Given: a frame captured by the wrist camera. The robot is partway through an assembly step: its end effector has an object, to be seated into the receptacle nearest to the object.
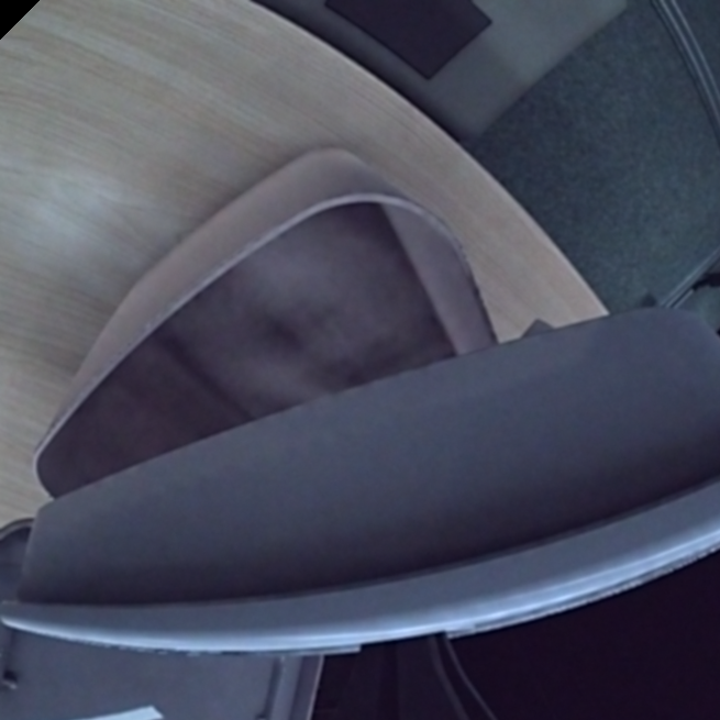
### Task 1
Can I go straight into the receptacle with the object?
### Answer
Not yet. Tilt the object's tail end 5 degrees right and 10 degrees to the near side, pivoting on its leading end. Twist it 6 degrees counterclockwise, as seen from its tail end. Move the object 21.2 mm left and 7.9 mm to the far side. Then push it straight in.

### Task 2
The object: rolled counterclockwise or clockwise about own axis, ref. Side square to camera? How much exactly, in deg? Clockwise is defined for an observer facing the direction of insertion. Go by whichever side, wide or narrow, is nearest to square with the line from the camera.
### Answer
14 degrees counterclockwise

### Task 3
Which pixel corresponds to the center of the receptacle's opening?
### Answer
(351, 528)

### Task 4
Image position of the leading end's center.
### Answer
(417, 564)

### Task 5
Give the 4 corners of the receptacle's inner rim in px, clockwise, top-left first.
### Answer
(19, 478), (414, 156), (556, 531), (341, 619)

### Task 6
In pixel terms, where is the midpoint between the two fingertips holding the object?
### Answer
(402, 571)

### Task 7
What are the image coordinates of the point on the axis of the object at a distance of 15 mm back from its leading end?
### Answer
(424, 604)

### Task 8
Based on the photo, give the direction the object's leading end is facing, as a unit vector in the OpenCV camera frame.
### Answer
[-0.17, -0.83, 0.53]

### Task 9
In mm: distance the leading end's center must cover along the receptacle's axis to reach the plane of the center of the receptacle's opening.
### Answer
24.6 mm

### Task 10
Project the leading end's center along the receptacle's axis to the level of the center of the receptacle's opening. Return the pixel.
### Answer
(401, 507)

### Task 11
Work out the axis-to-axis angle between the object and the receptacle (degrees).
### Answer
11
